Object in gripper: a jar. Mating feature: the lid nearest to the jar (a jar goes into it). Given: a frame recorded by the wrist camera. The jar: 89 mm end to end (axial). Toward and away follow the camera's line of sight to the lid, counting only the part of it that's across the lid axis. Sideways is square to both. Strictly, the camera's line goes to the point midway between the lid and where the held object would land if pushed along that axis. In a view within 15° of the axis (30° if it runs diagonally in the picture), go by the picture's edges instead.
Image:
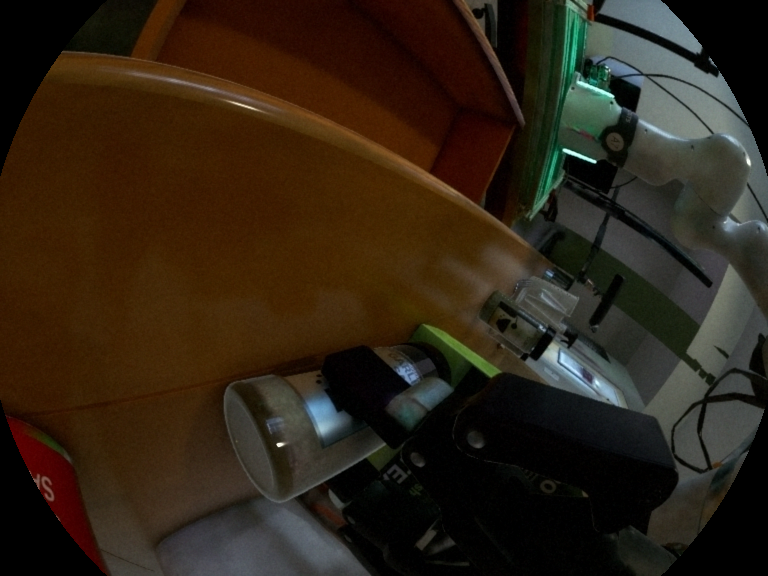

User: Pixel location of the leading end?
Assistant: x=407, y=381
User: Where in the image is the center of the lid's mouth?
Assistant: x=409, y=379
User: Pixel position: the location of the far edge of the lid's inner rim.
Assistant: x=383, y=391
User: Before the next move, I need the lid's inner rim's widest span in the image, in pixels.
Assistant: 70 px
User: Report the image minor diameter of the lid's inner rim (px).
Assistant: 60 px
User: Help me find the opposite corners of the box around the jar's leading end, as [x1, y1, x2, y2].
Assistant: [378, 345, 440, 415]
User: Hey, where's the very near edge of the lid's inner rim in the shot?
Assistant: x=438, y=365
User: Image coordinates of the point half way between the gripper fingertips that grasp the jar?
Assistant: x=324, y=396
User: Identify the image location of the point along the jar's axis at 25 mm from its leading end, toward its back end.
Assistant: x=376, y=395
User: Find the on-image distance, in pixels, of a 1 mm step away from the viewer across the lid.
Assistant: 1.4
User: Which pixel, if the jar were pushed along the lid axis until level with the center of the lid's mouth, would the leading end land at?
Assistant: x=421, y=374
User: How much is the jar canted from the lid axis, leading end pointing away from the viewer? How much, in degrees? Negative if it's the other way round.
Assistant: -6
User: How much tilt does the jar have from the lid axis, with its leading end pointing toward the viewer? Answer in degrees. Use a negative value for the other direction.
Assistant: 6
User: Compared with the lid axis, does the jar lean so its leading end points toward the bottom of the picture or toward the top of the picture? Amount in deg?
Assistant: up, 1 degree
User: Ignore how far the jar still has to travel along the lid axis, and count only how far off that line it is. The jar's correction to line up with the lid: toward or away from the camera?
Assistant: Away
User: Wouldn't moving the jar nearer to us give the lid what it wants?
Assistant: No
